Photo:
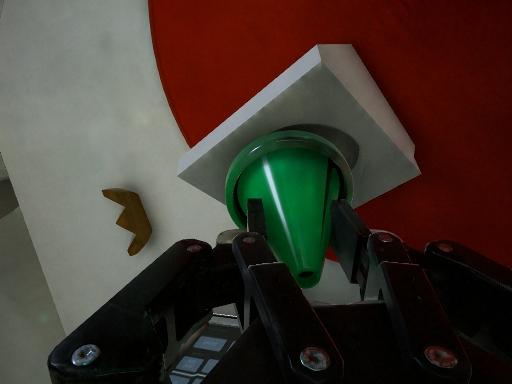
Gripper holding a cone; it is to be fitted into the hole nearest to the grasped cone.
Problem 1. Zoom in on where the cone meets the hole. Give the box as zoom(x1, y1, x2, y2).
zoom(110, 80, 400, 370)
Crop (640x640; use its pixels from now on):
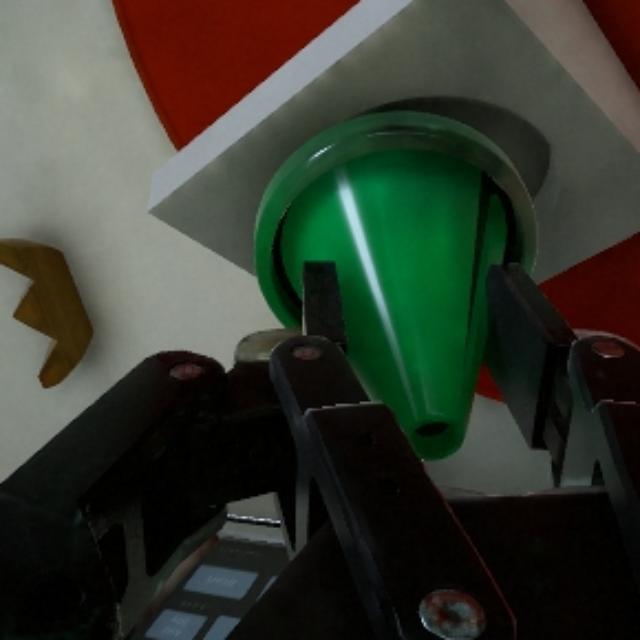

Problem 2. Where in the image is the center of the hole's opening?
[421, 204]

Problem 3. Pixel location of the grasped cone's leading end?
[392, 238]

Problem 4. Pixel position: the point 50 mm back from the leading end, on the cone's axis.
[419, 369]

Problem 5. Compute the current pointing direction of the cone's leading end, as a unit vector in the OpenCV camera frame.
[-0.04, -0.54, 0.84]

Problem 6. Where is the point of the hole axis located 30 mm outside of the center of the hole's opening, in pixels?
[436, 296]

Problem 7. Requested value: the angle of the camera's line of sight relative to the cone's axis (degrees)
33 deg

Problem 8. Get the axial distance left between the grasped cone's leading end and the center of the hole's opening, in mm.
9.6 mm

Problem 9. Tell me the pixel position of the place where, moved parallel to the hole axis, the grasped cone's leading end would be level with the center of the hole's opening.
[389, 210]

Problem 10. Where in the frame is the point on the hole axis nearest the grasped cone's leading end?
[426, 232]

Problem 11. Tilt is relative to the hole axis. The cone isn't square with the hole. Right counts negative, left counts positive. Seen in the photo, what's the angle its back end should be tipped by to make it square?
3°

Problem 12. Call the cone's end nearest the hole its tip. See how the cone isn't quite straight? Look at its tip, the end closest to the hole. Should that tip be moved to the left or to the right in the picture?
Right

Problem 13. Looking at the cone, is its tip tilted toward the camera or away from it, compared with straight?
away

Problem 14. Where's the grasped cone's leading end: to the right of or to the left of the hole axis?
left

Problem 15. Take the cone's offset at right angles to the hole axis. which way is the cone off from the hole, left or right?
left

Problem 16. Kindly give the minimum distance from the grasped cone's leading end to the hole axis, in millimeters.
8.7 mm
